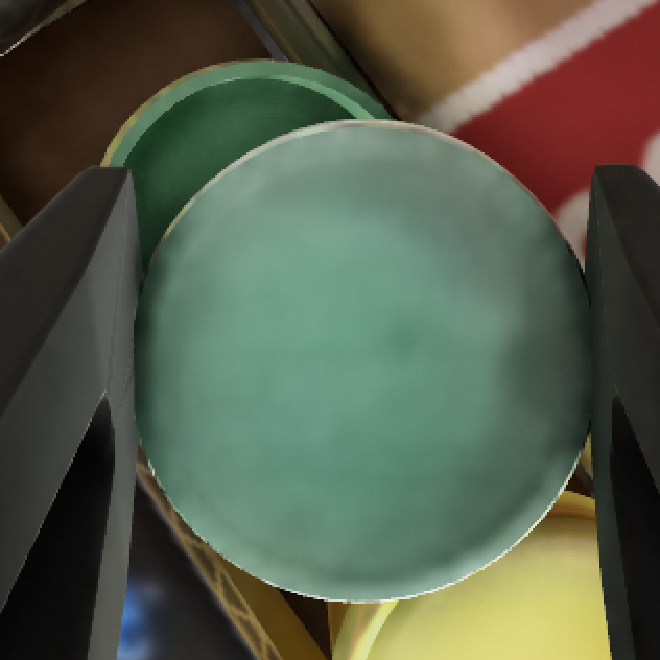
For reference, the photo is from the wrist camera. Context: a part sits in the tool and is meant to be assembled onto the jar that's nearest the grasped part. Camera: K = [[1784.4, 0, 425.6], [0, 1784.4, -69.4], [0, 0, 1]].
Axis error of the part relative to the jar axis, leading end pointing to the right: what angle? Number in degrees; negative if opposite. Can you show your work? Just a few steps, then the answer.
Leading end at (364, 340)
10 mm back along its center line: (364, 365)
If it were straight, that would be at (386, 358)
The difference has a component of 22.5 px to the left
At about 15.56 px/mm, that's 22.5 / 15.56 = 1.4 mm
Its rear end leans asin(1.4 / 10) = 8° that way, so its leading end points to the right
=> 8
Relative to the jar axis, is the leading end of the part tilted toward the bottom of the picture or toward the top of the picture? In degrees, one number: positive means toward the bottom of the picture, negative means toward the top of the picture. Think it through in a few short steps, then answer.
Leading end at (364, 340)
10 mm back along its center line: (364, 365)
If it were straight, that would be at (386, 358)
The difference has a component of 6.4 px toward the bottom of the picture
At about 16.05 px/mm, that's 6.4 / 16.05 = 0.4 mm
Its rear end leans asin(0.4 / 10) = 2° that way, so its leading end points toward the top of the picture
=> -2
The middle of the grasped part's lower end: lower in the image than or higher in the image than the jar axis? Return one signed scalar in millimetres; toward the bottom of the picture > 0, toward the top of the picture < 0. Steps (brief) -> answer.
Leading end at (364, 340), jar at (266, 232)
Gap along the axis ≈ 8.5 mm
Pushed straight on, it lands at (348, 327)
Its miss has a component of 96.6 px toward the bottom of the picture
Scale that way ≈ 13.78 px/mm
Offset = 96.6 / 13.78 = 7.0 mm
=> 7.0
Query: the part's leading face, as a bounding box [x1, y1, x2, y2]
[144, 120, 583, 565]
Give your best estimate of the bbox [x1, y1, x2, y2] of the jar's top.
[92, 61, 434, 407]
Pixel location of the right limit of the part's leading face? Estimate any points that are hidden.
(585, 341)
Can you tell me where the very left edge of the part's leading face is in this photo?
(142, 340)
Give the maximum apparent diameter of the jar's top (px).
349
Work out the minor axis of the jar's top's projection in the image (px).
339
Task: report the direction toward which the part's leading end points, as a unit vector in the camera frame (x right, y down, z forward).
[-0.03, 0.07, 1.00]
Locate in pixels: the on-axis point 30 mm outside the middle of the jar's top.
(311, 260)
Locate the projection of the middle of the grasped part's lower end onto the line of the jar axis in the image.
(277, 239)
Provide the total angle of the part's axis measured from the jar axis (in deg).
9
